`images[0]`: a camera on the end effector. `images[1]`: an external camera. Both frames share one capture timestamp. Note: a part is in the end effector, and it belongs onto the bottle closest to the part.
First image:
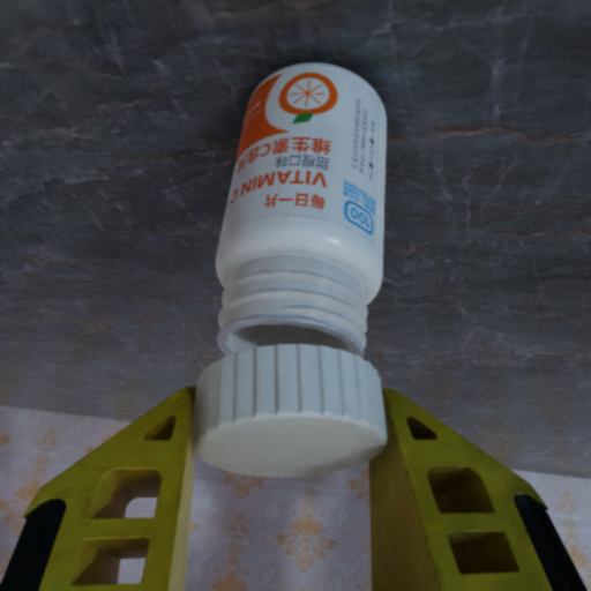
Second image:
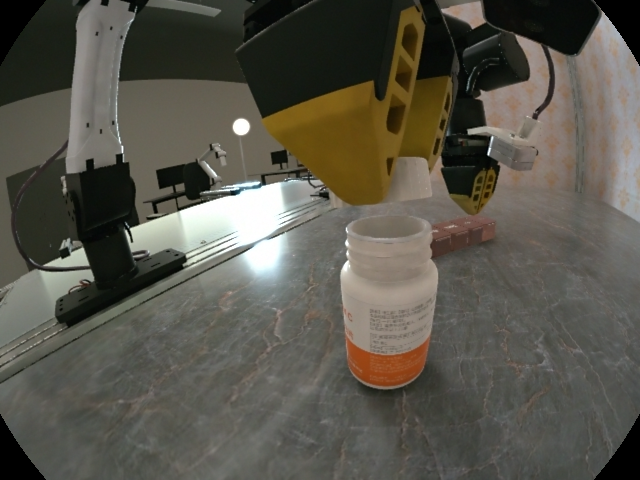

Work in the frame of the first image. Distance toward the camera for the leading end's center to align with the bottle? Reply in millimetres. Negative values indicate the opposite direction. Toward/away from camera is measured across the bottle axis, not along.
-3
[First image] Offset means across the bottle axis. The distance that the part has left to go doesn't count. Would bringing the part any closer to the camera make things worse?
Yes
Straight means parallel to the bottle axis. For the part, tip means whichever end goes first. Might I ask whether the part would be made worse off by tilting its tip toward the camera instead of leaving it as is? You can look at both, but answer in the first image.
No
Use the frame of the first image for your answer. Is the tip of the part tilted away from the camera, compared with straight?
Yes
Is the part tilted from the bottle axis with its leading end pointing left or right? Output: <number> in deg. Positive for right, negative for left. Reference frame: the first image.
-7
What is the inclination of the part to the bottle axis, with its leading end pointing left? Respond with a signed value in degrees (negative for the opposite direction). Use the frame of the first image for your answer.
7
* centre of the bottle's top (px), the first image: (289, 351)
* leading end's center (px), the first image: (289, 387)
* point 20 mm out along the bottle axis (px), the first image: (279, 434)
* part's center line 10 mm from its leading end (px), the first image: (290, 429)
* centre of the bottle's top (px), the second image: (388, 225)
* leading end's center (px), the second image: (381, 201)
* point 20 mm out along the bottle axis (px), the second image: (385, 176)
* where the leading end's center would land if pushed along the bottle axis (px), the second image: (382, 224)
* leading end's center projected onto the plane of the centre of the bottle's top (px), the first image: (293, 348)
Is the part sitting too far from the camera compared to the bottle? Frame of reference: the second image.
Yes
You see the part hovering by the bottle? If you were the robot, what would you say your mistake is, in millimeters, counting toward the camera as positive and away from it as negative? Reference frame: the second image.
-2 mm
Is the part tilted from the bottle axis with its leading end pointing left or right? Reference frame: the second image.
right
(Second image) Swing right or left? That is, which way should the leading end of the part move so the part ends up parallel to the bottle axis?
left
